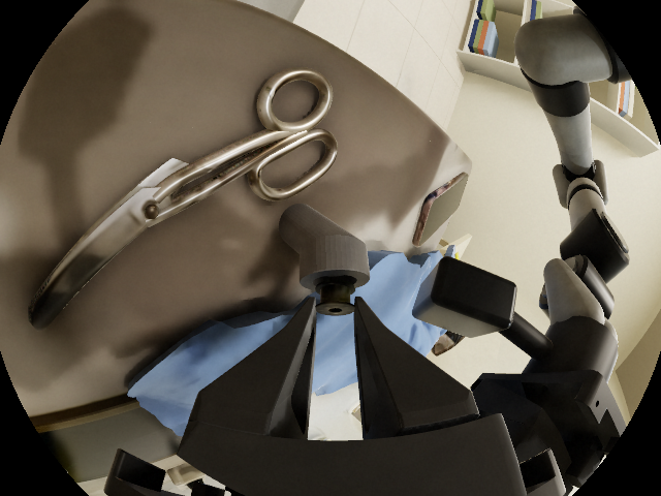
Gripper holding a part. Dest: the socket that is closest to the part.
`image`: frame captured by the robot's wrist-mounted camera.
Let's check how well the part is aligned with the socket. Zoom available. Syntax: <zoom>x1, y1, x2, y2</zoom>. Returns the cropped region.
<zoom>270, 230, 380, 340</zoom>
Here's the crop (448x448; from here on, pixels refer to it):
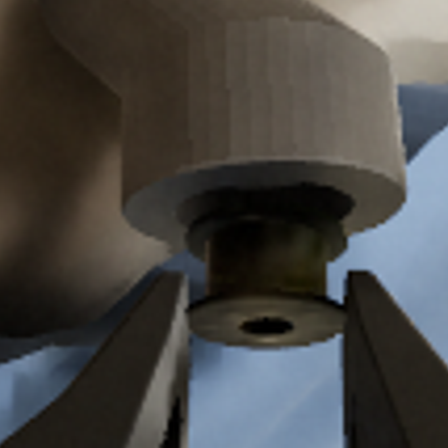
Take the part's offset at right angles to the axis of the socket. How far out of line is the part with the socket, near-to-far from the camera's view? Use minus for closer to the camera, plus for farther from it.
+2.6 mm
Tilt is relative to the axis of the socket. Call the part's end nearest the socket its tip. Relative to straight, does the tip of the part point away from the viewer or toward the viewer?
away
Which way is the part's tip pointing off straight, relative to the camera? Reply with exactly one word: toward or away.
away
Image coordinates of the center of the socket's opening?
[264, 211]
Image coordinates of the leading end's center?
[267, 237]
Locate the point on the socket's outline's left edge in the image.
[174, 216]
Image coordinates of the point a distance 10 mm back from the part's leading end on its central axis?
[266, 313]
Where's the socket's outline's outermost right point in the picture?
[354, 206]
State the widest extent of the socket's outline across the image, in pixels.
180 px
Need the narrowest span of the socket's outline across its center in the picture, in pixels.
56 px
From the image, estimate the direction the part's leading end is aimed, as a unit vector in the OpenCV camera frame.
[0.01, -0.84, 0.55]
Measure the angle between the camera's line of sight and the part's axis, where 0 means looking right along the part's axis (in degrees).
66.4°
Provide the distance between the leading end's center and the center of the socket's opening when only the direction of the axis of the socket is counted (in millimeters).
2.5 mm
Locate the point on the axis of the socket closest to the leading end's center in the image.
[265, 231]
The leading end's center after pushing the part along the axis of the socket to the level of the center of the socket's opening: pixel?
[266, 218]
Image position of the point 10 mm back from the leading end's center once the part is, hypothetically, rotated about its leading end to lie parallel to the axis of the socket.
[271, 315]
